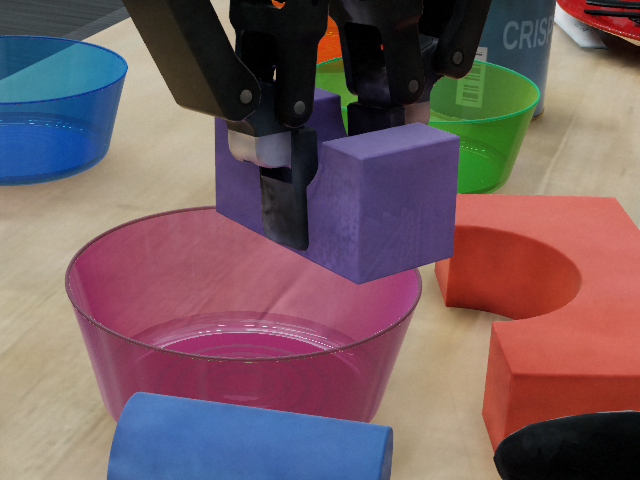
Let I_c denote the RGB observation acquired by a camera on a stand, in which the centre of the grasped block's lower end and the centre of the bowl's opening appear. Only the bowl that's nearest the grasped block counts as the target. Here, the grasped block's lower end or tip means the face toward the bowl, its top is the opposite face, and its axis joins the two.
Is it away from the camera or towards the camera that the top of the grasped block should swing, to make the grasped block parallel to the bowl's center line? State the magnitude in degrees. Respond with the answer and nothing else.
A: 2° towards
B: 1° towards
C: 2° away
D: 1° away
A

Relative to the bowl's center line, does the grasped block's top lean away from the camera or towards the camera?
away

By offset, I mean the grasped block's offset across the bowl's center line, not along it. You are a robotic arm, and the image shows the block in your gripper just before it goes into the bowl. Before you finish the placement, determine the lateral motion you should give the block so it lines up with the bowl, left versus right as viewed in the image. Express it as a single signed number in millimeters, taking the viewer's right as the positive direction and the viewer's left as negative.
-26.9 mm

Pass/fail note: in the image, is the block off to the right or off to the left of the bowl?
Off to the right

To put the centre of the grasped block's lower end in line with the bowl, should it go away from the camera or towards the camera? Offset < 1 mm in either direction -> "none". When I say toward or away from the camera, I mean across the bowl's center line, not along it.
away

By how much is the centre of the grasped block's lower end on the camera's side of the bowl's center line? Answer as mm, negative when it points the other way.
19.4

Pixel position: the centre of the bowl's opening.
[245, 272]

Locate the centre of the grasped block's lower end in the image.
[329, 234]

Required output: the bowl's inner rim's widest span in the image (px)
350

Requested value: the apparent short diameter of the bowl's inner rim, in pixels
150

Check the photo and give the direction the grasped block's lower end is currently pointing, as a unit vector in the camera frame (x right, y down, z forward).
[-0.02, 0.93, 0.37]

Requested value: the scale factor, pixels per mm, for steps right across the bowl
3.0

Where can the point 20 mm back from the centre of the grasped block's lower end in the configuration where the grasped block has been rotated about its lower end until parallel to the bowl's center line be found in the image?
[332, 175]

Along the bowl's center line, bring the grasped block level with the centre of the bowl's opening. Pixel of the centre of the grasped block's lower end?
[325, 301]
